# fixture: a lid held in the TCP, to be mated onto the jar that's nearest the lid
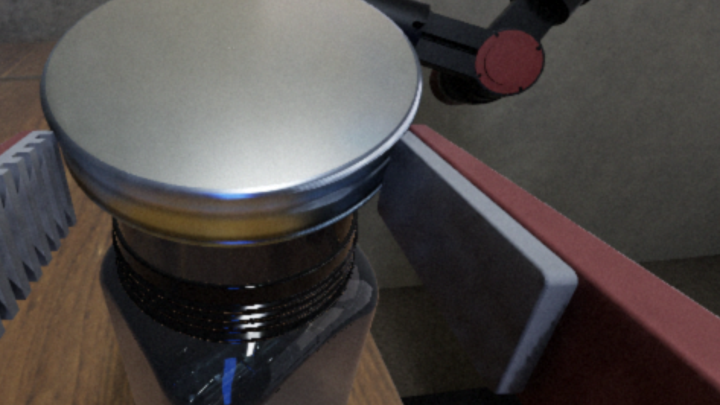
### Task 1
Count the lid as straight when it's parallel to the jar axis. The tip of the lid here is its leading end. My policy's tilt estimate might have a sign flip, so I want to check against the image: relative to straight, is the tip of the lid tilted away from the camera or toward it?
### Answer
The tip is tilted away from the camera.
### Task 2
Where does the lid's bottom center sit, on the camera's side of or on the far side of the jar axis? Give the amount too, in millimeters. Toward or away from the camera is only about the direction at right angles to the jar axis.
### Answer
7.5 mm to the camera's side
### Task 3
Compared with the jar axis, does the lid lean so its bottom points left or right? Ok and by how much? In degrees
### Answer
1° right
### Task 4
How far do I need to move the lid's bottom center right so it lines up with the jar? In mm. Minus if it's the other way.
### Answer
-0.3
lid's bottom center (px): (235, 104)
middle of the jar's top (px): (235, 193)
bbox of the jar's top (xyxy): [111, 137, 358, 288]
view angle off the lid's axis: 50°
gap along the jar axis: 33.5 mm
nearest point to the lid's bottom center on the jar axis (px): (234, 93)
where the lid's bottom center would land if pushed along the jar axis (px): (236, 208)
